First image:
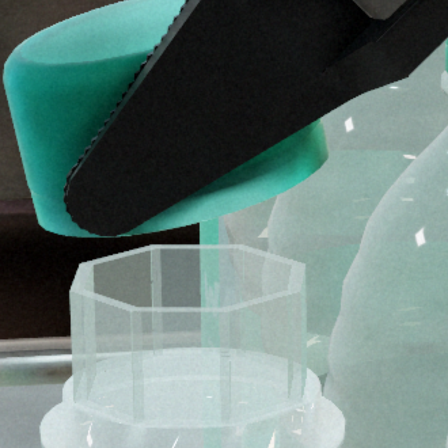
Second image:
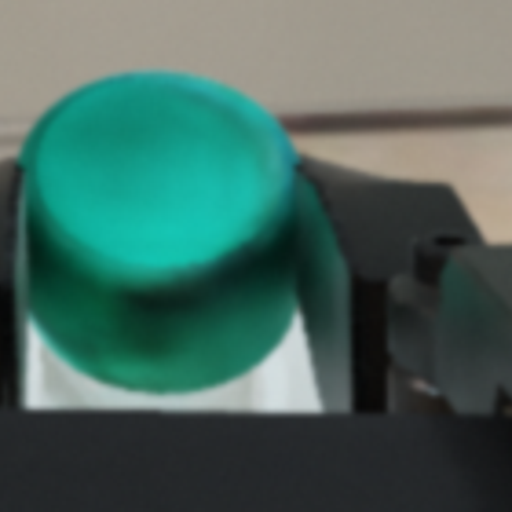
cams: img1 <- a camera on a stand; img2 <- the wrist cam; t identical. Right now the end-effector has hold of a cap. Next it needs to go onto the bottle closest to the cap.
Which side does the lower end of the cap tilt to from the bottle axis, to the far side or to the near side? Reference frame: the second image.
near side

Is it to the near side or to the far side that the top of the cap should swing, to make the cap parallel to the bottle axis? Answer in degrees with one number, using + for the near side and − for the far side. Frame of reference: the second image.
+12

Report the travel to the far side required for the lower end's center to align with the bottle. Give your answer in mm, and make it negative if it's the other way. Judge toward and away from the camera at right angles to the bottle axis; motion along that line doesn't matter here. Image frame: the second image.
0

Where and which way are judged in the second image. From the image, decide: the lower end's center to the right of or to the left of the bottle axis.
right
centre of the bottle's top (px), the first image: [189, 276]
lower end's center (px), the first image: [184, 187]
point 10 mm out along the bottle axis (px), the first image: [186, 183]
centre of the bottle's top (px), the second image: [150, 316]
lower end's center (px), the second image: [157, 276]
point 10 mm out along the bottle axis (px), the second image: [150, 275]
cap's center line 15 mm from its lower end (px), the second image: [158, 184]
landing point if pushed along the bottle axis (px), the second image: [157, 314]
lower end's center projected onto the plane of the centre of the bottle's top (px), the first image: [186, 274]

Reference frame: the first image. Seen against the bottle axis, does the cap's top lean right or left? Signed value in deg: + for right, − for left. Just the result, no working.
-12
